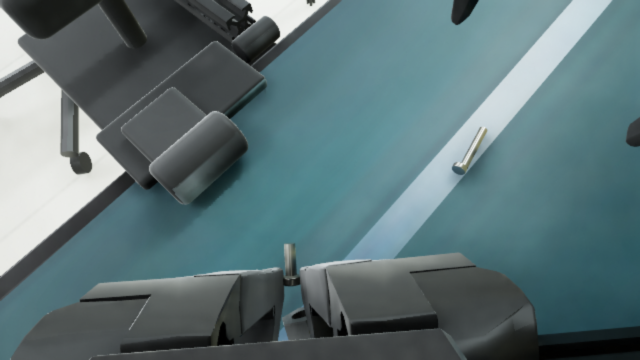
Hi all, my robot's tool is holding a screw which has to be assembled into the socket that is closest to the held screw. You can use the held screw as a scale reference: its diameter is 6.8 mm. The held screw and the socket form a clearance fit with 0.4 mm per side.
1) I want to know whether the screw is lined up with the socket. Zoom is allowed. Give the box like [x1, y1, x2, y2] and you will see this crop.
[220, 230, 350, 360]
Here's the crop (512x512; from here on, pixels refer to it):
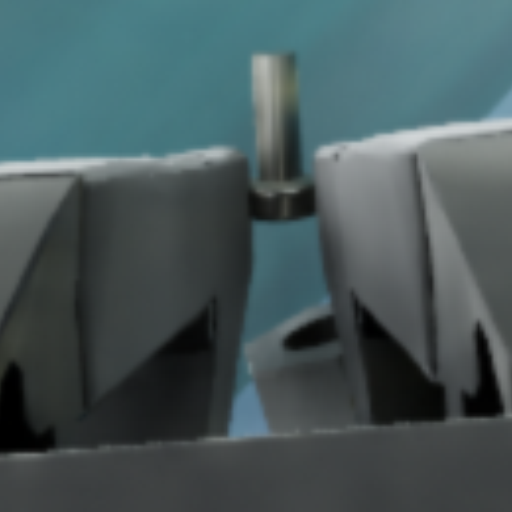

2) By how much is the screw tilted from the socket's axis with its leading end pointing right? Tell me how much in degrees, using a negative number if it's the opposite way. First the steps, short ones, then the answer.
Leading end at [283, 214]
10 mm back along its center line: [277, 101]
If it were straight, that would be at [249, 106]
The difference has a component of 28.3 px right
At about 11.41 px/mm, that's 28.3 / 11.41 = 2.5 mm
Its back end leans asin(2.5 / 10) = 14° that way, so its leading end points left
So: -14

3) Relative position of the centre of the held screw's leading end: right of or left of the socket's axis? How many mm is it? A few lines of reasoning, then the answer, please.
Leading end at [283, 214], socket at [323, 330]
Gap along the axis ≈ 10.9 mm
Pushed straight in, it lands at [320, 330]
Its miss has a component of 2.2 px left
Scale that way ≈ 11.42 px/mm
Offset = 2.2 / 11.42 = 0.2 mm
So: left, 0.2 mm
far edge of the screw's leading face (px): [281, 205]
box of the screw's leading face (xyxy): [245, 204, 322, 223]
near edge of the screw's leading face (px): [286, 223]
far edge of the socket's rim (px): [319, 318]
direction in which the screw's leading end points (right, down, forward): [0.05, 1.00, 0.00]
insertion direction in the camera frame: [0.30, 0.95, 0.02]
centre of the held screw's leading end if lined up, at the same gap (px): [286, 213]
